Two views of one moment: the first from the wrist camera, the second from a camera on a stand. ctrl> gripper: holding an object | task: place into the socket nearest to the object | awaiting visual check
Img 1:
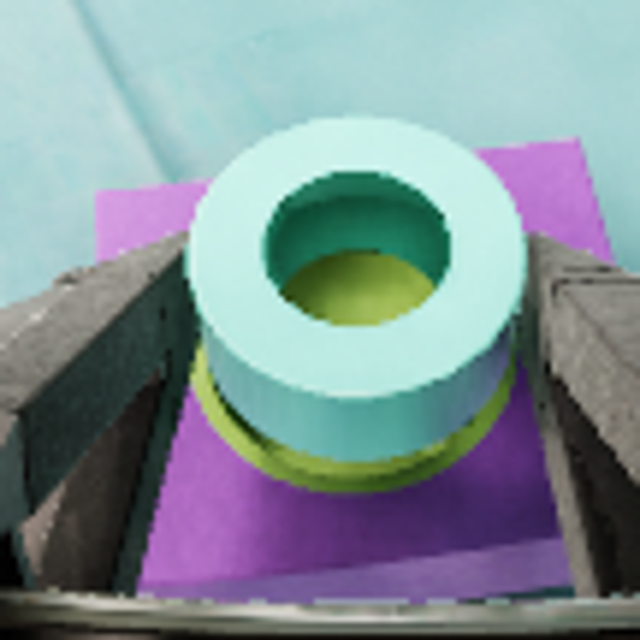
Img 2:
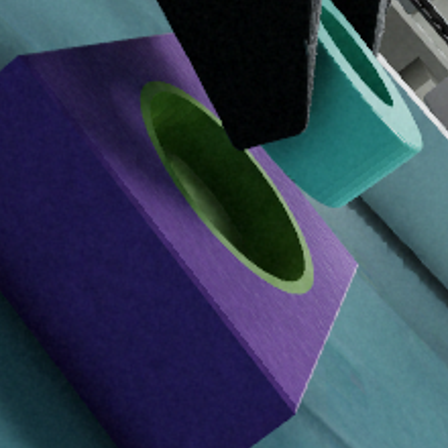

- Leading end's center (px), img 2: (273, 113)
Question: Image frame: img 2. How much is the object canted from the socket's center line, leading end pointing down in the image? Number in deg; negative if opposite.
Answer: -2
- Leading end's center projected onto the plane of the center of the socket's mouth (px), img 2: (212, 162)
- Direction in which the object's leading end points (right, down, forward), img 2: [-0.78, 0.59, 0.19]
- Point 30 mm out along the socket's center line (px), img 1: (347, 235)
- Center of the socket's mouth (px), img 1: (352, 339)
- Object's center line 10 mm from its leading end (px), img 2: (315, 82)
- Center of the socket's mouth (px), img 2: (230, 183)
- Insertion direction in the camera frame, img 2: [-0.76, 0.63, 0.17]
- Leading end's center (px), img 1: (358, 321)
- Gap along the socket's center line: 15 mm
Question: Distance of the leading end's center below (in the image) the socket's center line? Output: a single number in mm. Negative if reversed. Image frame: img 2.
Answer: -5
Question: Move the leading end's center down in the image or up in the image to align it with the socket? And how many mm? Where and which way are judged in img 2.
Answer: 5 mm down
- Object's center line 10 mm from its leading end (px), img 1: (357, 283)
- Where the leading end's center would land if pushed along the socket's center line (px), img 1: (360, 369)
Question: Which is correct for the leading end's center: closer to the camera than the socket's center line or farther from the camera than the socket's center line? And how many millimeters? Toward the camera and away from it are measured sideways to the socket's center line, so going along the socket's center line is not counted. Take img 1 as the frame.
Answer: 5 mm closer
